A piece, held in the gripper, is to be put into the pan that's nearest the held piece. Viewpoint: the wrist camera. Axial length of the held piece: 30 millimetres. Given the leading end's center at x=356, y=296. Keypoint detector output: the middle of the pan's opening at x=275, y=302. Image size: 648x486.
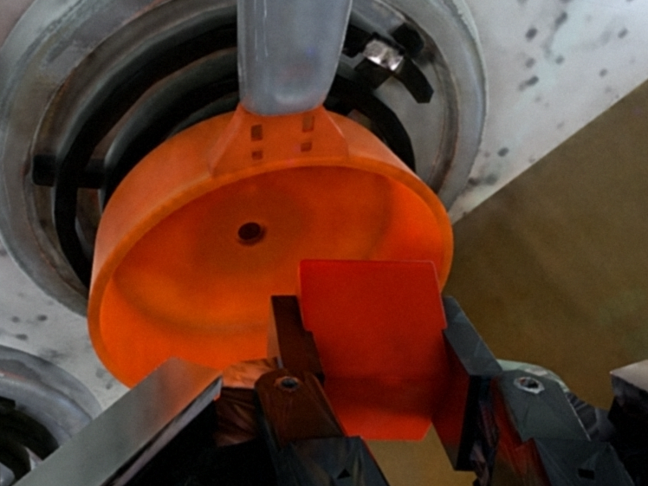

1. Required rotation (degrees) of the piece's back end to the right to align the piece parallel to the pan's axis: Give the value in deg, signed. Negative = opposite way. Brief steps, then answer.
Leading end at x=356, y=296
20 mm back along its center line: x=365, y=371
If it were straight, that would be at x=386, y=364
The difference has a component of 21.8 px to the left
At about 4.66 px/mm, that's 21.8 / 4.66 = 4.7 mm
Its back end leans asin(4.7 / 20) = 14° that way, so its leading end points to the right
Answer: +14
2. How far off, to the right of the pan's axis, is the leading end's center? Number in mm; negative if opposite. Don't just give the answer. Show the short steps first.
Leading end at x=356, y=296, pan at x=275, y=302
Gap along the axis ≈ 5.8 mm
Pushed straight in, it lands at x=348, y=278
Its miss has a component of 76.0 px to the right
Scale that way ≈ 4.21 px/mm
Offset = 76.0 / 4.21 = 18.1 mm
Answer: +18.1
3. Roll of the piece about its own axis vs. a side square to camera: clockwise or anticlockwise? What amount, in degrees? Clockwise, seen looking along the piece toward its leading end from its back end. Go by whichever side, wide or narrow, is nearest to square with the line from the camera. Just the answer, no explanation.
Clockwise, 14°
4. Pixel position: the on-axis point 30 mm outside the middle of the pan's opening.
x=312, y=406
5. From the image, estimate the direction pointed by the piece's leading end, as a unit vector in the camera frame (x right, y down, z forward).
[0.01, -0.81, 0.59]
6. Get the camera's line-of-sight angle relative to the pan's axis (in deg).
52°
